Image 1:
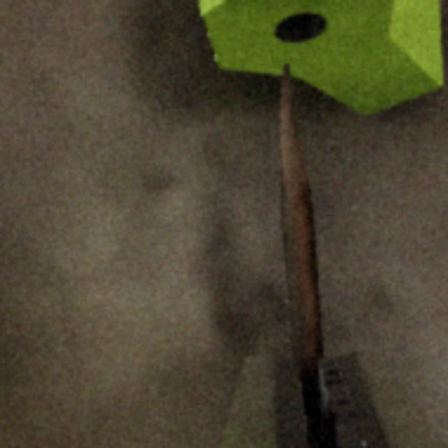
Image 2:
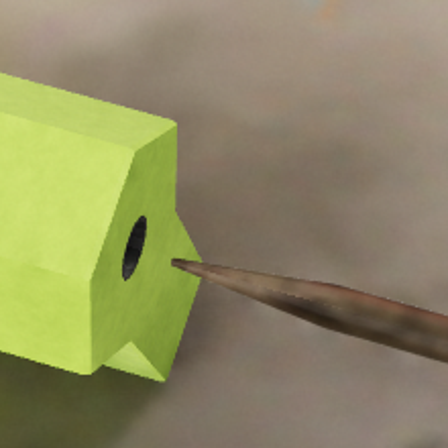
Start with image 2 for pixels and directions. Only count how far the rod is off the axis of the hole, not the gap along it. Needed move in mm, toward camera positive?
-2.9 mm
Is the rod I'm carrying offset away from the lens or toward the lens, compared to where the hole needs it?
It's offset toward the lens.
